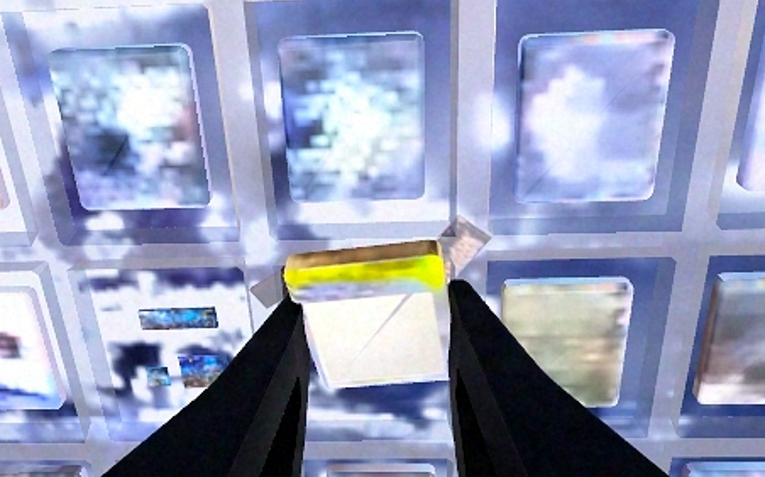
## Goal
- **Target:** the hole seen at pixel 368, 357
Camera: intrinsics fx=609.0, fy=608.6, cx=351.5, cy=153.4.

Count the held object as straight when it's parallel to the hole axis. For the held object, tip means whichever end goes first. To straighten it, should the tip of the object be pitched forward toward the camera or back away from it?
The tip should be pitched back away from the camera.
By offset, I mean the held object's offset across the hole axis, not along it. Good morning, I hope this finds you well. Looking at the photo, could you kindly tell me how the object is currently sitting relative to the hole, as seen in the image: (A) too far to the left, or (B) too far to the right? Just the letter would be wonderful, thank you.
B
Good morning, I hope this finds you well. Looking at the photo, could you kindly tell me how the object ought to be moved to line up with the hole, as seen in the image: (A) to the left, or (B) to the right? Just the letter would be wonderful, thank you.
A
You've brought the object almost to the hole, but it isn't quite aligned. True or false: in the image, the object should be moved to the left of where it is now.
True
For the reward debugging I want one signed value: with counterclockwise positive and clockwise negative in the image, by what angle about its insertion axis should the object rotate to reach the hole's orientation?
-7.5°
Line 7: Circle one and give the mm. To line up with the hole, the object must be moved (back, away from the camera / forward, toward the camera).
Back, away from the camera, 21.1 mm
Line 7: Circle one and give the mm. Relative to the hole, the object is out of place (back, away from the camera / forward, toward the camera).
Forward, toward the camera, 21.1 mm
